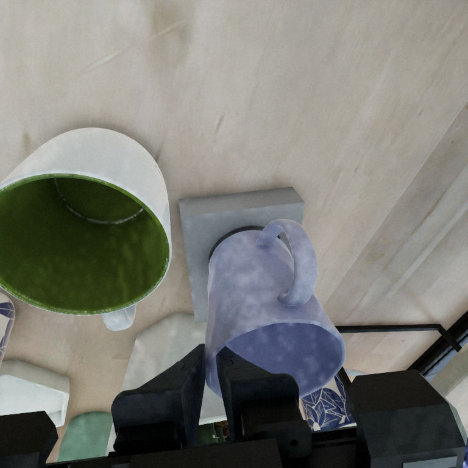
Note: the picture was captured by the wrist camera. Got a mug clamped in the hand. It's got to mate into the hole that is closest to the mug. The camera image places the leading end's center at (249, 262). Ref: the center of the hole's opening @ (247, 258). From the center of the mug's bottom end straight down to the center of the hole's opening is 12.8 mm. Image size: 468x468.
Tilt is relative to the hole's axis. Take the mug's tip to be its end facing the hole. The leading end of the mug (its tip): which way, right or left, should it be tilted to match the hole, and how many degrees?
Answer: Left, 3.8°
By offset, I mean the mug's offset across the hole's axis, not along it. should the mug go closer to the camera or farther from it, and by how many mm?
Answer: farther from the camera, 6 mm
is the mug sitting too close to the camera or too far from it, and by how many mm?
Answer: too close to the camera, 6 mm
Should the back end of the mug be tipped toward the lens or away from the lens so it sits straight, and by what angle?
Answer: Away from the lens, 2.4°
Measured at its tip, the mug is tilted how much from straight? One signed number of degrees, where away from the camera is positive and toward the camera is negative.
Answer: +2.4°
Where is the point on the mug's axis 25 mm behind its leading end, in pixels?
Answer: (254, 282)
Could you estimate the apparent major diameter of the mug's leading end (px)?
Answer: 79 px
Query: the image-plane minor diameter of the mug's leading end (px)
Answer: 60 px
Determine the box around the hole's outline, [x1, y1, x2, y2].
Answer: [208, 225, 285, 287]
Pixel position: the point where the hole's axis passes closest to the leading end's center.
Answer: (250, 267)
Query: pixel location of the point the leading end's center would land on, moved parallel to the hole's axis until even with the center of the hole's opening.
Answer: (245, 253)
